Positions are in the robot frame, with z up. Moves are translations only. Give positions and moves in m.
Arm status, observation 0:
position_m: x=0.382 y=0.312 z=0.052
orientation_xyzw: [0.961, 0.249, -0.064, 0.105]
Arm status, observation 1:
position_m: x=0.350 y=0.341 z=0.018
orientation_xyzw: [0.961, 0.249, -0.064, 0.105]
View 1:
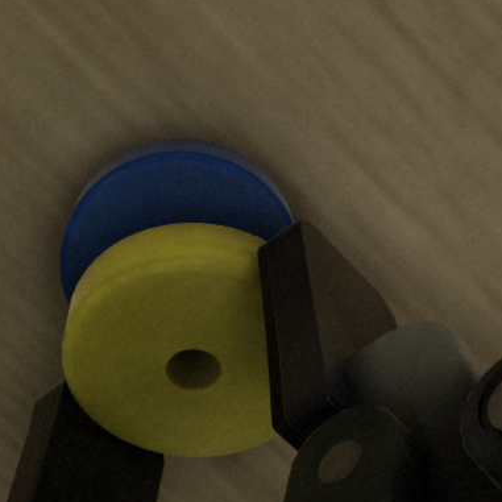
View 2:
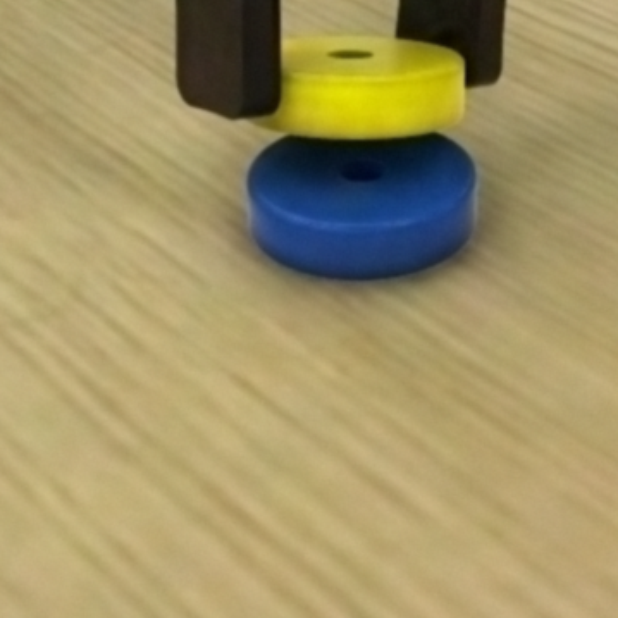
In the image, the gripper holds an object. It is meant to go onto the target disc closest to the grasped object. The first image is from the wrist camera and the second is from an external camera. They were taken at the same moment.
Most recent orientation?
[0.961, 0.249, -0.064, 0.105]
